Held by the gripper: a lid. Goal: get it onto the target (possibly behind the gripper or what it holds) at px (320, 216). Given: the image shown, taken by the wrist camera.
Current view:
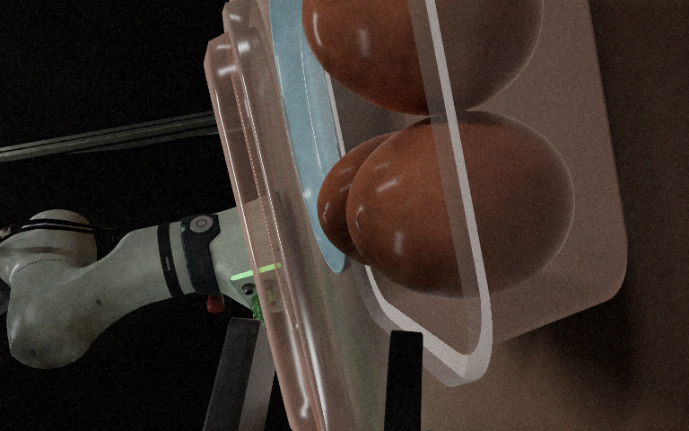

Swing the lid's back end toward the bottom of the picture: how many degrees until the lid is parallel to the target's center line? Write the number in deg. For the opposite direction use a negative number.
-1

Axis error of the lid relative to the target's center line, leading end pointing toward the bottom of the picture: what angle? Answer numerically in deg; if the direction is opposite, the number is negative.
-1
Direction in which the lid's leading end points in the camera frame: [0.96, -0.23, 0.16]

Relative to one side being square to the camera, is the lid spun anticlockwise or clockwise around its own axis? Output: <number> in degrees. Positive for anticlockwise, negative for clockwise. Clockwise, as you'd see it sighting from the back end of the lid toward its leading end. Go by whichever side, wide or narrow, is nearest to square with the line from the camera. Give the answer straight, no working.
-8

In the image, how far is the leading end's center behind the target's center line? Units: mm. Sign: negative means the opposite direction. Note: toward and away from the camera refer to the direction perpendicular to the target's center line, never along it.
-2.5
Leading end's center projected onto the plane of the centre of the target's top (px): [321, 217]
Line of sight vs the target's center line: 82°
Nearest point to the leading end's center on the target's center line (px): [291, 222]
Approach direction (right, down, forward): [0.96, -0.21, 0.18]

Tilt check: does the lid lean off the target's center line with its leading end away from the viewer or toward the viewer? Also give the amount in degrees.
Toward, 1°

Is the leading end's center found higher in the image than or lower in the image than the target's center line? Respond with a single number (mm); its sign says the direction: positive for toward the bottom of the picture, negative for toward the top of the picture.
0.3
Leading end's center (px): [292, 223]
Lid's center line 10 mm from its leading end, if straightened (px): [256, 231]
